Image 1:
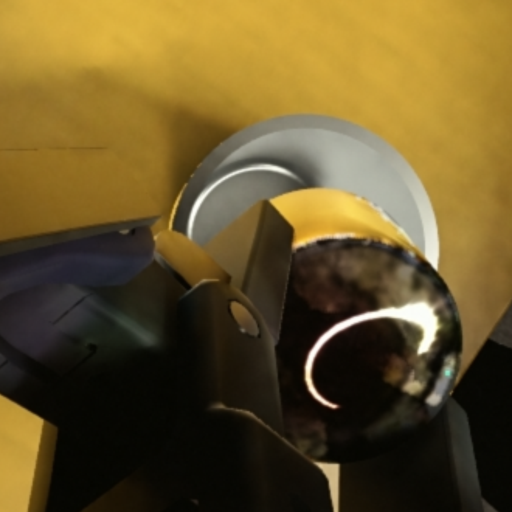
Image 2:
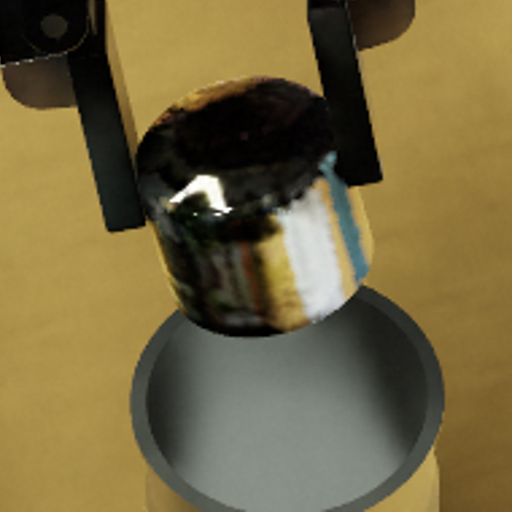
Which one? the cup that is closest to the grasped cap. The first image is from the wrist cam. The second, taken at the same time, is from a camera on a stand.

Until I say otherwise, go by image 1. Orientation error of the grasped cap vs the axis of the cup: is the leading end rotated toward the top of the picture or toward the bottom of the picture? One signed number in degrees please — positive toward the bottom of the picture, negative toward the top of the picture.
-15.4

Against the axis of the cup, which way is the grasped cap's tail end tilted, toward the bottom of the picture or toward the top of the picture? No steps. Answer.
down

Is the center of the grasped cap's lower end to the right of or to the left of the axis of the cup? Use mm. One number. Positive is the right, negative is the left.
-4.0

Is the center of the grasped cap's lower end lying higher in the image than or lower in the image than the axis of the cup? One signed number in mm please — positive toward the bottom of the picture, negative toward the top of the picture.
5.0

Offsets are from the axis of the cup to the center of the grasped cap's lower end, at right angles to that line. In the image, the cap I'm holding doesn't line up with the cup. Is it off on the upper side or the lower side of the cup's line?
lower

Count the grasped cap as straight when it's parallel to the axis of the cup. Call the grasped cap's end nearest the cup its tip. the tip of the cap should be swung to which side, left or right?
left
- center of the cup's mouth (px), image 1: (306, 251)
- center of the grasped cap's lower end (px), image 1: (315, 289)
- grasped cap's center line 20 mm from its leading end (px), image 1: (332, 333)
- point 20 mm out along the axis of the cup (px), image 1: (324, 256)
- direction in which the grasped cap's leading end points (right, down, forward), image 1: [-0.12, -0.32, 0.94]
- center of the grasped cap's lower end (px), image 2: (272, 266)
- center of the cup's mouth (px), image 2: (287, 400)
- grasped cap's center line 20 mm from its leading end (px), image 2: (246, 184)
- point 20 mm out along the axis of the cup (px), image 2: (283, 336)
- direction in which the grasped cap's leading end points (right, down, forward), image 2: [0.22, 0.77, 0.60]
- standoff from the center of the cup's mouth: 32.7 mm
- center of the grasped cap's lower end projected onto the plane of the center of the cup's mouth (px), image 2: (278, 372)
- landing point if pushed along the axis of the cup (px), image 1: (287, 275)

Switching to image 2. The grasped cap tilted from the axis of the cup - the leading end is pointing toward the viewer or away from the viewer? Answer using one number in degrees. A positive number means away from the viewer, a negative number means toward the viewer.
-11.6

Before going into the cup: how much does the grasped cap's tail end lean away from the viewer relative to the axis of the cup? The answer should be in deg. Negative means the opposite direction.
11.6
